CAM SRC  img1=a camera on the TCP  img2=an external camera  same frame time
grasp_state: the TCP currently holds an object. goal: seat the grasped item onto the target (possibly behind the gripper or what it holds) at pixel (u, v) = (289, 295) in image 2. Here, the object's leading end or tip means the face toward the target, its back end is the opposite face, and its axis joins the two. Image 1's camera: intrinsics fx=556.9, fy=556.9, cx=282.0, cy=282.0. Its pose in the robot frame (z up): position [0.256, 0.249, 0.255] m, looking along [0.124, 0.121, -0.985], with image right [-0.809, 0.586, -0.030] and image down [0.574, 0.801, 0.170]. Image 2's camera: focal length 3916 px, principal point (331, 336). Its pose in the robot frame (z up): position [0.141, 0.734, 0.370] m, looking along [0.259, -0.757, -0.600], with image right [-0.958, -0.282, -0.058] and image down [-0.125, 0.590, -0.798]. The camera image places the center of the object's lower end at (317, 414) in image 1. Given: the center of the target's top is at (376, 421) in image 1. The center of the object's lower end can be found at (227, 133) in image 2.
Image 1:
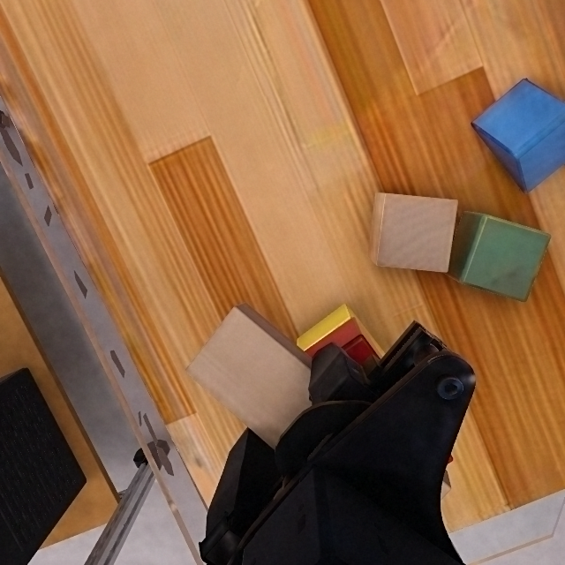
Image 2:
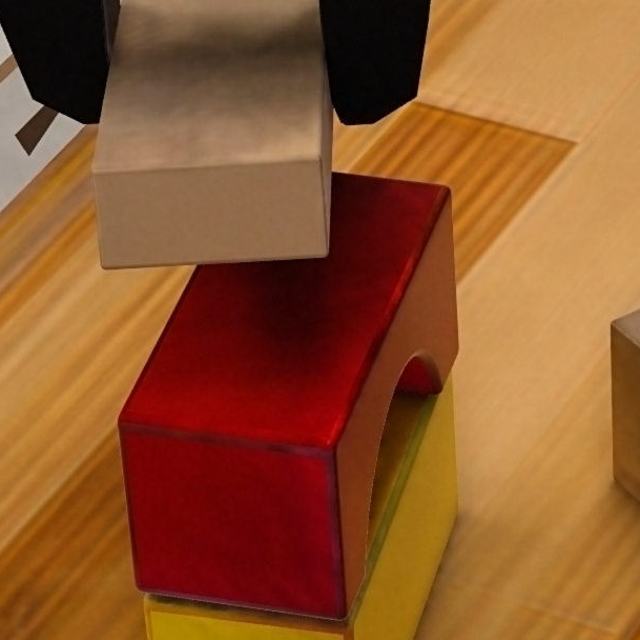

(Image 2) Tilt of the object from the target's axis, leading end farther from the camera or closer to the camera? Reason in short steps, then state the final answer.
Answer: Leading end at (227, 133)
10 mm back along its center line: (222, 65)
If it were straight, that would be at (222, 72)
The difference has a component of 8.5 px farther from the camera
At about 4.02 px/mm, that's 8.5 / 4.02 = 2.1 mm
Its back end leans asin(2.1 / 10) = 12° that way, so its leading end points closer to the camera
Answer: closer

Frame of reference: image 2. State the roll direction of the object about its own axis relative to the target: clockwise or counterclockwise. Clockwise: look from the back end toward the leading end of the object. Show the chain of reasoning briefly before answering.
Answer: Across its leading end, its midline runs from (122, 139) to (333, 127)
Matched to the target, that would run from (128, 128) to (329, 138)
So it's rolled about 16° counterclockwise
Answer: counterclockwise

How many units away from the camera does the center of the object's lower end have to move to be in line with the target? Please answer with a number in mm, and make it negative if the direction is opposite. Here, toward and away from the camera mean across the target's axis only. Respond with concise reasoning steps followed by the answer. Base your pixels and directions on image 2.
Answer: Image 2: leading end at (227, 133), target at (289, 295)
Image 1: leading end at (317, 414), target at (376, 421)
Let g be the gap along the axis, d the offset away from image 2's camera, and s the offset to the right in image 2
s ≈ -6.4 mm
In image 2 it looks 22.7 mm out along the axis: 0.81 g + 0.59 d = 22.7
In image 1 it looks -7.9 mm out along the axis: 0.42 g - 0.72 d - 0.55 s = -7.9
Solving: g = 11.6 mm, d = 22.6 mm
Answer: -22.6

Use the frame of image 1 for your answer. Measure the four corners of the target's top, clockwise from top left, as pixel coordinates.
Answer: (295, 380), (362, 333), (456, 461), (389, 504)

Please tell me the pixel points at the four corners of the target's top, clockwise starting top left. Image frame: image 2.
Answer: (249, 156), (454, 180), (333, 448), (111, 418)

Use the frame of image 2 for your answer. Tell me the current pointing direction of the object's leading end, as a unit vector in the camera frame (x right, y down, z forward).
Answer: [0.07, 0.91, 0.42]

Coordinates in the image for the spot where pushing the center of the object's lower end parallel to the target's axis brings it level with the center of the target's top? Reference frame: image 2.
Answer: (234, 203)

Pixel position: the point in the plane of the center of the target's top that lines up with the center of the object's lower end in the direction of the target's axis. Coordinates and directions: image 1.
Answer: (316, 401)

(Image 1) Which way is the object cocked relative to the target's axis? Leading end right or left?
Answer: right

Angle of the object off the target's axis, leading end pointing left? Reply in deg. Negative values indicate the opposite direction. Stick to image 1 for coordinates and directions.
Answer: -8
